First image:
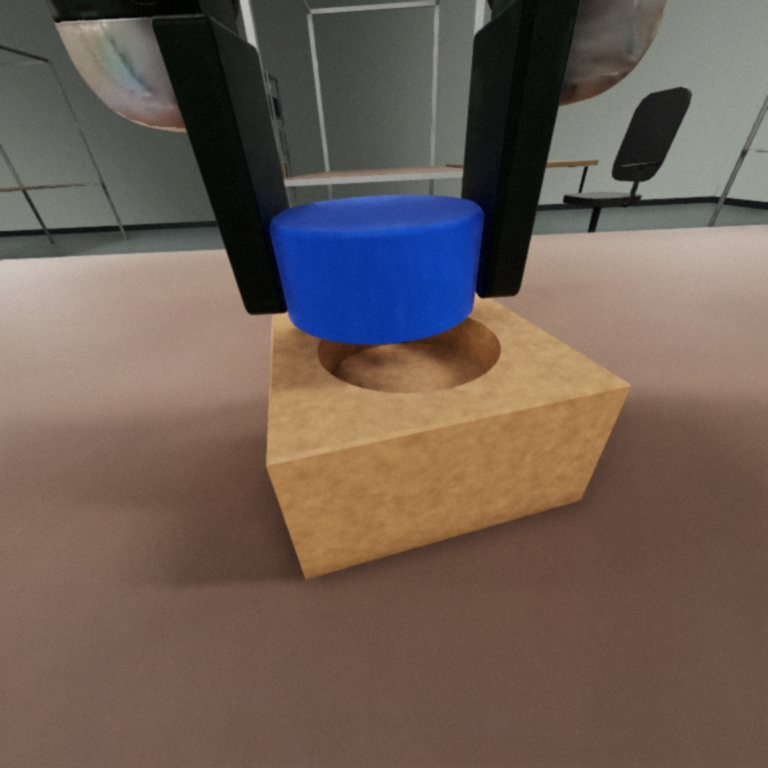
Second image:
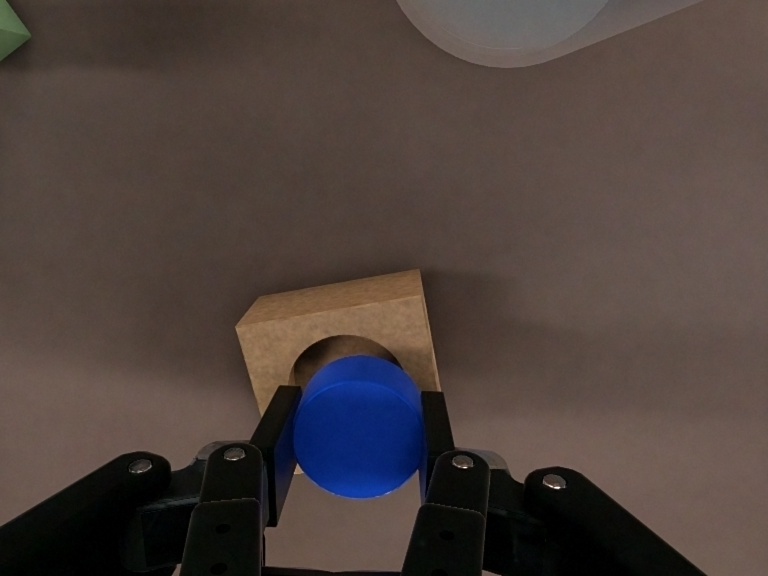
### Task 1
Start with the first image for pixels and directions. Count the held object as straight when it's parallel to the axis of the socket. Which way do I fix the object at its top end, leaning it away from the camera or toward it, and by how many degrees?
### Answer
Away from the camera, 2.2°
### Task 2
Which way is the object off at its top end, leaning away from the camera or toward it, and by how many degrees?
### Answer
Toward the camera, 2.2°
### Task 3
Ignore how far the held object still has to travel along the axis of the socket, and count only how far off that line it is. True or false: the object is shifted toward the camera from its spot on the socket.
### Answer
False
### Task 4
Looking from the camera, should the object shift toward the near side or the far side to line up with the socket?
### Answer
Near side
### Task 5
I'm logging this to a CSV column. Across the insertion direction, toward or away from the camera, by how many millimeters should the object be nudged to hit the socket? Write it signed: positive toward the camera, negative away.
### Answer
2
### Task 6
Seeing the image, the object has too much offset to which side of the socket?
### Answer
The left
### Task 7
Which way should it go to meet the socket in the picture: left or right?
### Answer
Right
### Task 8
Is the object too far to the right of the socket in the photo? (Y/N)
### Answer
N
